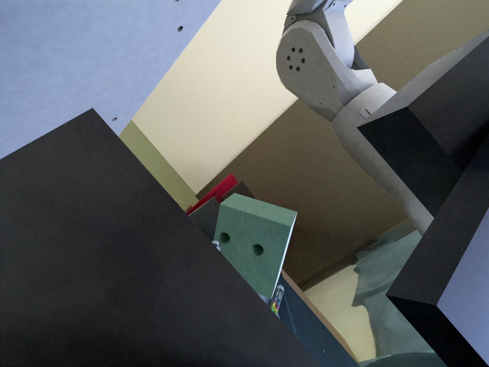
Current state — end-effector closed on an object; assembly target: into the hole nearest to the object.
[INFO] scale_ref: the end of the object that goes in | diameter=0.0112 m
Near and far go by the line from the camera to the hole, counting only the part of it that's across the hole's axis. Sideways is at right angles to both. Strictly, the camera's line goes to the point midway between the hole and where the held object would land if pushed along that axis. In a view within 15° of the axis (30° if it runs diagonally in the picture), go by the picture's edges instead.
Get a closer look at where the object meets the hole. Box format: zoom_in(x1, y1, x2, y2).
zoom_in(170, 170, 270, 270)
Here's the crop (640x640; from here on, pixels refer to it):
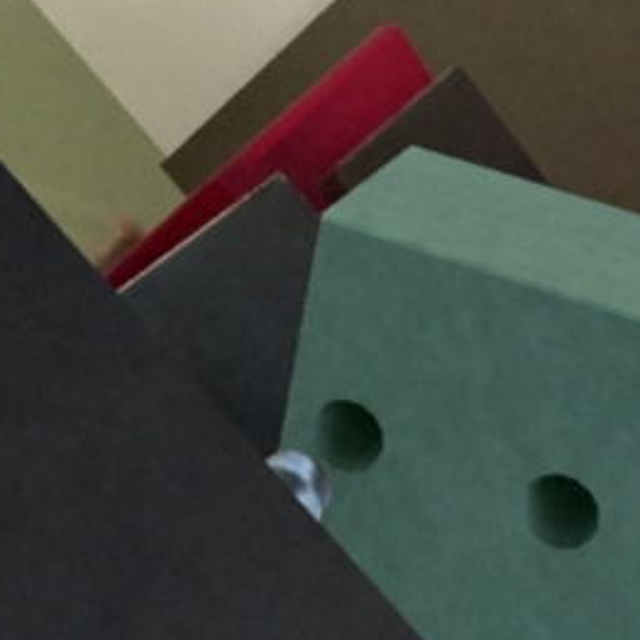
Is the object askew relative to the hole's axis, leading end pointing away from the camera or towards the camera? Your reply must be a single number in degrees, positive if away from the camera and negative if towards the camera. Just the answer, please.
14.8
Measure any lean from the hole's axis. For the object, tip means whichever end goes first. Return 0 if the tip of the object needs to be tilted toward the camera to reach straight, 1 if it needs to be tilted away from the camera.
0
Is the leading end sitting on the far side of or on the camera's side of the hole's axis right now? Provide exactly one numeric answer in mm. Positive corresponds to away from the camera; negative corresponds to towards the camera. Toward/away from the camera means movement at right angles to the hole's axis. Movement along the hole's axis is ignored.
-7.3
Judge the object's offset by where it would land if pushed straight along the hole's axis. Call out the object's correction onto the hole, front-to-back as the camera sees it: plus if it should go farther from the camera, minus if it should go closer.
+7.3 mm
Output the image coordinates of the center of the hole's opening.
(346, 436)
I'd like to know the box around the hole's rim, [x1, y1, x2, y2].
[310, 399, 383, 472]
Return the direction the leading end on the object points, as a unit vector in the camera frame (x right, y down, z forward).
[0.08, -0.10, 0.99]
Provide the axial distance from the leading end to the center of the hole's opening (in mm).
29.4 mm
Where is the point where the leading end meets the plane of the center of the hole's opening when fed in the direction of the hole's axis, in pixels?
(368, 404)
